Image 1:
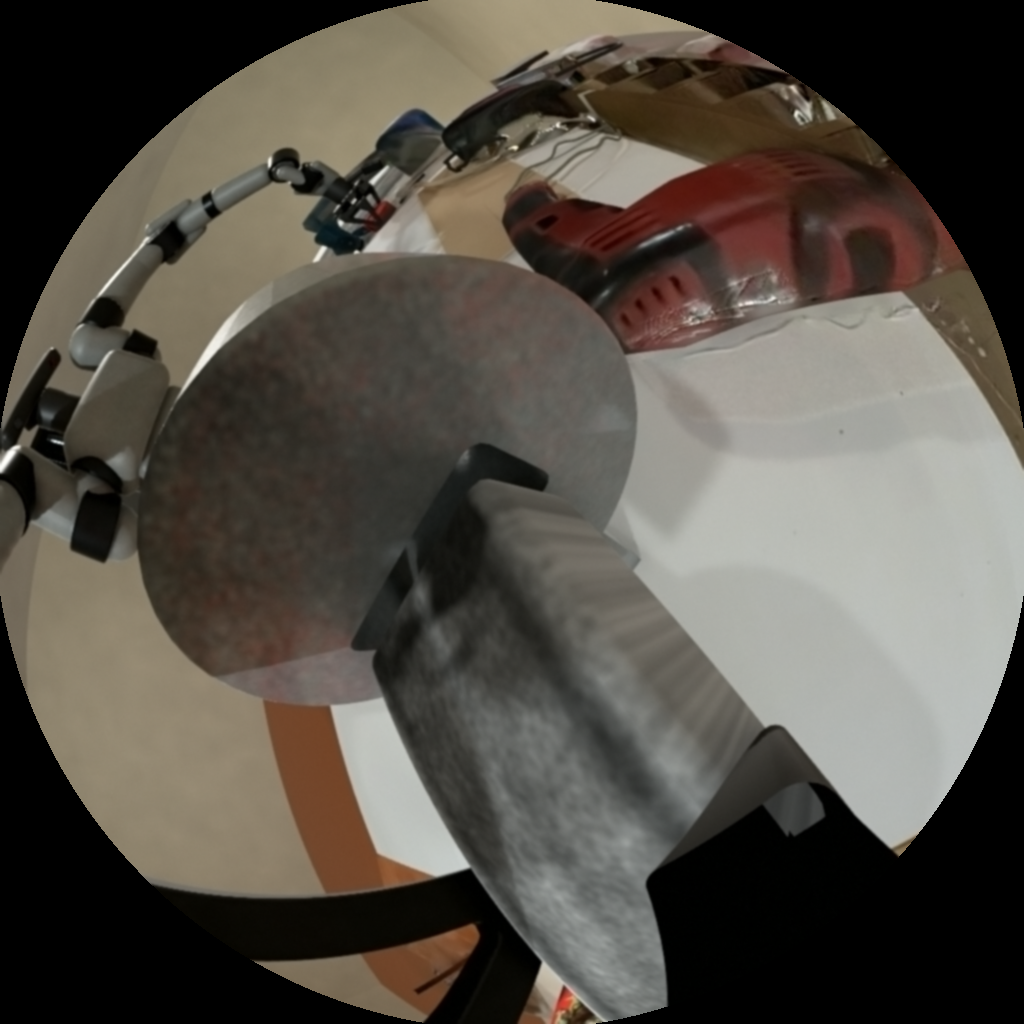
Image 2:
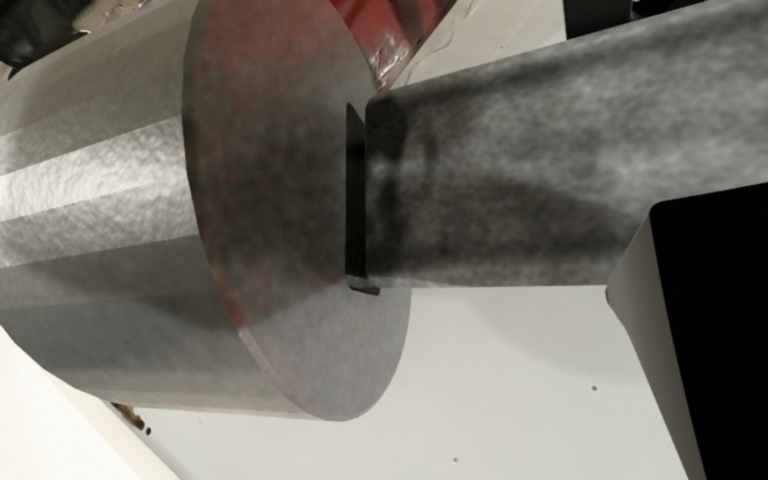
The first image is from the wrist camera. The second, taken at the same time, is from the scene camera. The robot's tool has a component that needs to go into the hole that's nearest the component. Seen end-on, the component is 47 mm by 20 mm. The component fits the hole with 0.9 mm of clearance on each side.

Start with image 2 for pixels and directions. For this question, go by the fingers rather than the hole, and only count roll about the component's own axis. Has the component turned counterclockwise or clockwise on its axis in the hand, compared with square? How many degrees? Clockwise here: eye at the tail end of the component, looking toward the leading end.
Counterclockwise, 7°
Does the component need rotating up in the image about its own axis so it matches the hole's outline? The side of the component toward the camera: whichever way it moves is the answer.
Yes
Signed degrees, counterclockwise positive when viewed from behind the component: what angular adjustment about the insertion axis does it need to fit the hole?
-7
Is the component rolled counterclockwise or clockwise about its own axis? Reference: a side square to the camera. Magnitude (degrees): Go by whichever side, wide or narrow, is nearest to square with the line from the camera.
Clockwise, 19°
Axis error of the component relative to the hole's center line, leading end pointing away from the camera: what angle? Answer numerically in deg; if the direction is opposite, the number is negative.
4
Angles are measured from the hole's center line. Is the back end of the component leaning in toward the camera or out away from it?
toward
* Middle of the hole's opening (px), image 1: x=443, y=569
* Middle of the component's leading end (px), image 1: x=452, y=585
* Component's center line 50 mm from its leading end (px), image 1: x=619, y=845
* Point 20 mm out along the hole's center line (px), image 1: x=504, y=656
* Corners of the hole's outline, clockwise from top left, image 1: x=474, y=436, x=554, y=475, x=428, y=645, x=346, y=652
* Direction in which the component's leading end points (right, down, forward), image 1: [-0.50, -0.64, 0.59]
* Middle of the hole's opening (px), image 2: x=364, y=200
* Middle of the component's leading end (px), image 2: x=378, y=197
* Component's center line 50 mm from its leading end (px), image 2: x=610, y=164
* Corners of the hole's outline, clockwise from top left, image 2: x=346, y=96, x=376, y=143, x=380, y=297, x=345, y=288
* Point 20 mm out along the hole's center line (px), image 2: x=439, y=187
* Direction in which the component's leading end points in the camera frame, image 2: [-0.92, 0.08, 0.38]
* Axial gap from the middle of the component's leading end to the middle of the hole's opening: 4.2 mm
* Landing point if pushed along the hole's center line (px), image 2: x=363, y=199
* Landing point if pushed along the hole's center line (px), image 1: x=441, y=569
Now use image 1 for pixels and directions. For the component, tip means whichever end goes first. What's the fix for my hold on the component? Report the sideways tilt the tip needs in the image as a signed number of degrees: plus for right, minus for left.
-5°
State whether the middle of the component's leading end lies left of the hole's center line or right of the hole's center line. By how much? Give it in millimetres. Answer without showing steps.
Left, 0.3 mm
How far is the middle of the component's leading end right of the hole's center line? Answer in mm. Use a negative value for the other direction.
-0.3
